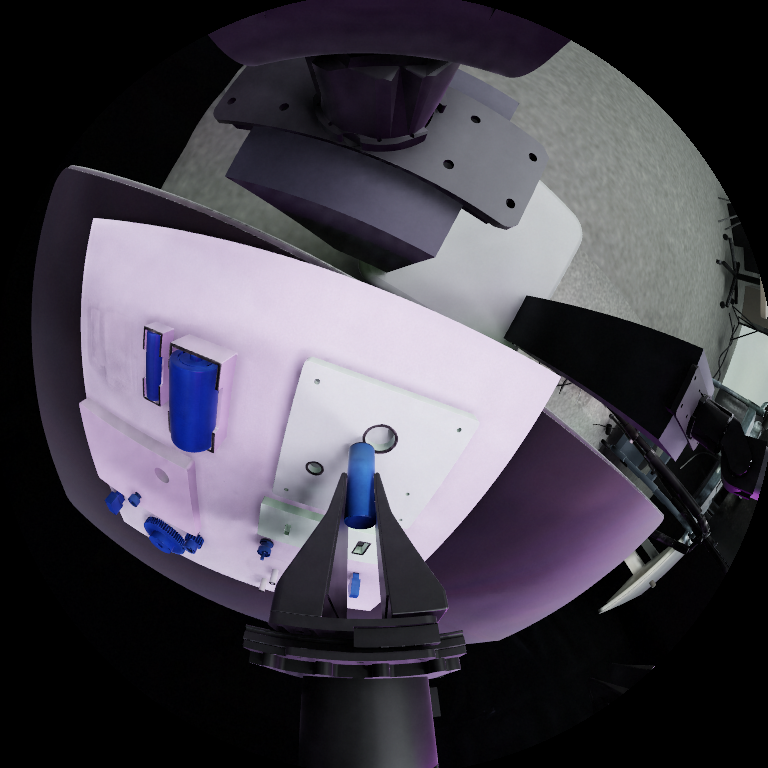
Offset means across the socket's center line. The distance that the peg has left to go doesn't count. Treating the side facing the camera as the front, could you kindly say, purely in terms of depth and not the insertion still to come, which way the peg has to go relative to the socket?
Toward the front
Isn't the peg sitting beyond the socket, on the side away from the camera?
Yes
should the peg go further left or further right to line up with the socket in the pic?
further right
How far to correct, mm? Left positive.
-11 mm
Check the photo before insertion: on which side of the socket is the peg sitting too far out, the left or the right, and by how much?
The left, 11 mm
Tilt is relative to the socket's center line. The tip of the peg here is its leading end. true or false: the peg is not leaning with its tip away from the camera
true
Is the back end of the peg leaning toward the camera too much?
No
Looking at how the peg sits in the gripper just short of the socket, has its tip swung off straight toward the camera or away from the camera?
Its tip has swung 10.5° toward the camera.
